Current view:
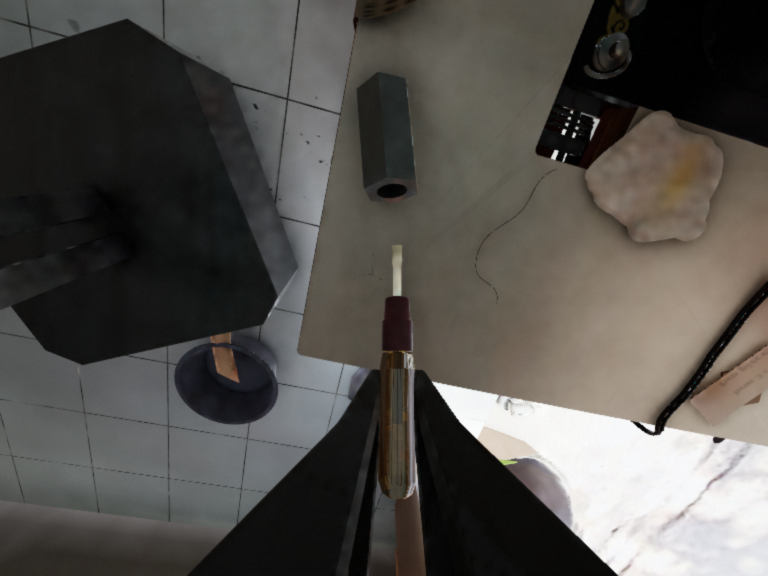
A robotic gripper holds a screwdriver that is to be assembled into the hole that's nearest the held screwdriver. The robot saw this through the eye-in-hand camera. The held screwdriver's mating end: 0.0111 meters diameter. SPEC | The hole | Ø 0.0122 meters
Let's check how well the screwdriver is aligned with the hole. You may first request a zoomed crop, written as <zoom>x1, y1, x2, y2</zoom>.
<zoom>320, 140, 540, 360</zoom>
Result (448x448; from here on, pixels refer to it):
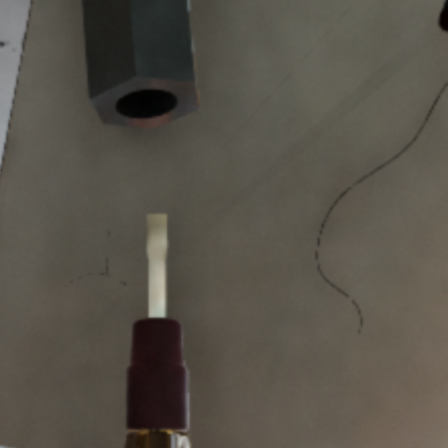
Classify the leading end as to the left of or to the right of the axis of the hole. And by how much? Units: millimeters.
Right, 0.2 mm
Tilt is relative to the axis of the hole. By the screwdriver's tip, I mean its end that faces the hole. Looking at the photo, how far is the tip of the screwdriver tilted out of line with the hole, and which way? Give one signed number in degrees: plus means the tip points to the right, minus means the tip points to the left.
5°
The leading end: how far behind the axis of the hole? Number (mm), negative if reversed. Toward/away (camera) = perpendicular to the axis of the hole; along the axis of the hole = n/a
4.4
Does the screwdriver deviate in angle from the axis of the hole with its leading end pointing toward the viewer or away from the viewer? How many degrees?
Away, 8 deg
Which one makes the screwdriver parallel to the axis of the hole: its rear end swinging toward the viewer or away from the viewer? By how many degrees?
Away, 8 deg
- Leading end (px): (157, 214)
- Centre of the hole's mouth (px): (146, 104)
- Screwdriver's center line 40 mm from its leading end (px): (157, 420)
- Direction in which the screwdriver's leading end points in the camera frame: [0.01, -0.96, 0.28]
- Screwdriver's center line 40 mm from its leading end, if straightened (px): (175, 420)
